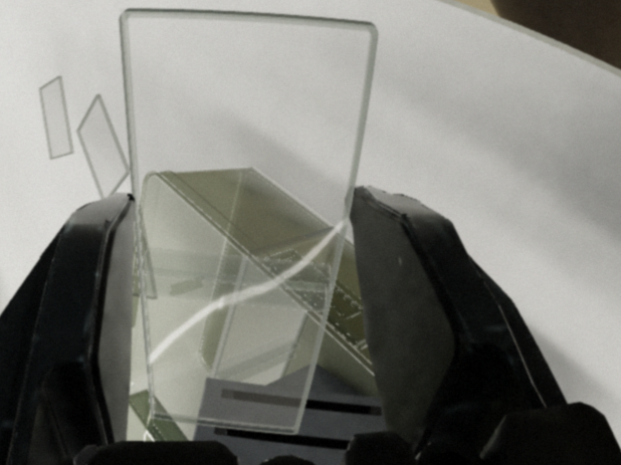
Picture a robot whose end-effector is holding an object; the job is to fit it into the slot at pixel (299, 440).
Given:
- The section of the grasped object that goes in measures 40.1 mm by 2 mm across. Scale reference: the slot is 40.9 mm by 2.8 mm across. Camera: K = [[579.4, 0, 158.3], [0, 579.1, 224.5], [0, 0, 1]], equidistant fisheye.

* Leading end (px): (223, 425)
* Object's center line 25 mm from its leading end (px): (228, 369)
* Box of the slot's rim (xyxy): [225, 426, 370, 451]
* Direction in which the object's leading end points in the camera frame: [0.04, 0.79, 0.61]
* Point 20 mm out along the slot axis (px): (311, 401)
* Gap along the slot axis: 0.50 cm
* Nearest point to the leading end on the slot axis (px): (302, 431)
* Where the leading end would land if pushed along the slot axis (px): (223, 434)
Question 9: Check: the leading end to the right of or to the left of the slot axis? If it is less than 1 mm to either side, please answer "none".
Left
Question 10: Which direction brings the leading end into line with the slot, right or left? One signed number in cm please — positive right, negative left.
2.12
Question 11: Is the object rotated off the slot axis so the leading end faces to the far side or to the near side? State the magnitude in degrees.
1° to the near side
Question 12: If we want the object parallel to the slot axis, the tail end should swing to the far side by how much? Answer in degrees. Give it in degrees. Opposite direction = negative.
-1
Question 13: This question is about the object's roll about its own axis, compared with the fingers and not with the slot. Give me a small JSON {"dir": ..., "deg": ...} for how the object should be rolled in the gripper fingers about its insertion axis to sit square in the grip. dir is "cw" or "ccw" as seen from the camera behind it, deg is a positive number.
{"dir": "ccw", "deg": 9}
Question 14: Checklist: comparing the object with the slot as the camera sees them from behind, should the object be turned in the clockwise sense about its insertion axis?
Yes
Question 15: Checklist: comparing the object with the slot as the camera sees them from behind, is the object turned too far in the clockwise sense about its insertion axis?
No
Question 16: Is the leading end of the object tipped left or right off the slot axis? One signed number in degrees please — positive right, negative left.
0
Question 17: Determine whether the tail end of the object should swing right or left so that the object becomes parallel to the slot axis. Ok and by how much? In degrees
0°
